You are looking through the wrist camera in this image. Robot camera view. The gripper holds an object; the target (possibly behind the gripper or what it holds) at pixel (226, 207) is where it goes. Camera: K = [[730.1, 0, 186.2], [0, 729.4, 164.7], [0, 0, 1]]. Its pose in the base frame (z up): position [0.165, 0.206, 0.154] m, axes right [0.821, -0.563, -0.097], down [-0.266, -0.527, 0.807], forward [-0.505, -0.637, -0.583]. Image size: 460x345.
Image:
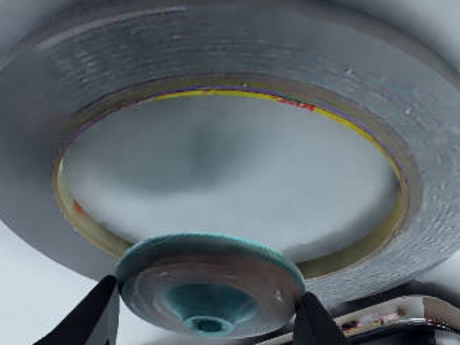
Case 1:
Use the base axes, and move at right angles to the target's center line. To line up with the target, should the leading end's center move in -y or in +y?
+y
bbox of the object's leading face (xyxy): [122, 226, 299, 309]
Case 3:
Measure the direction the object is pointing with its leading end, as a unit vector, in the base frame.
[0.01, 0.00, -1.00]
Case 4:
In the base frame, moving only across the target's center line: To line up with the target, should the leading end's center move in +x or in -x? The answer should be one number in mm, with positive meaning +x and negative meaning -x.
6.8
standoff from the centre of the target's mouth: 12.7 mm
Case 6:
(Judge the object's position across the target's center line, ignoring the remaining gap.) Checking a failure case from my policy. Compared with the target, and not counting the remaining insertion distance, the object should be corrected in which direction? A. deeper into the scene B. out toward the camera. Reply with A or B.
B
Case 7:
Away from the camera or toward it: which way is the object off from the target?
away
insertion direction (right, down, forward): [0.10, -0.81, 0.58]
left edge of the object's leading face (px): x=122, y=263
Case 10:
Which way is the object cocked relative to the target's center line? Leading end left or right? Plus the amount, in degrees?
0°
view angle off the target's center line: 57°
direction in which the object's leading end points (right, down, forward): [0.10, -0.81, 0.58]
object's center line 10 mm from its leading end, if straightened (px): x=206, y=311
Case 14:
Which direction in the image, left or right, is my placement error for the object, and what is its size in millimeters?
Left, 2.4 mm
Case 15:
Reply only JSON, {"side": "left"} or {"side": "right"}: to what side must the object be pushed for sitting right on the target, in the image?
{"side": "right"}
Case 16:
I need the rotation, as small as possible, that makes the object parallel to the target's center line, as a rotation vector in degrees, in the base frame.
[0, 1, 0]
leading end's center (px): x=210, y=272
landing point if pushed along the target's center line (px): x=214, y=225
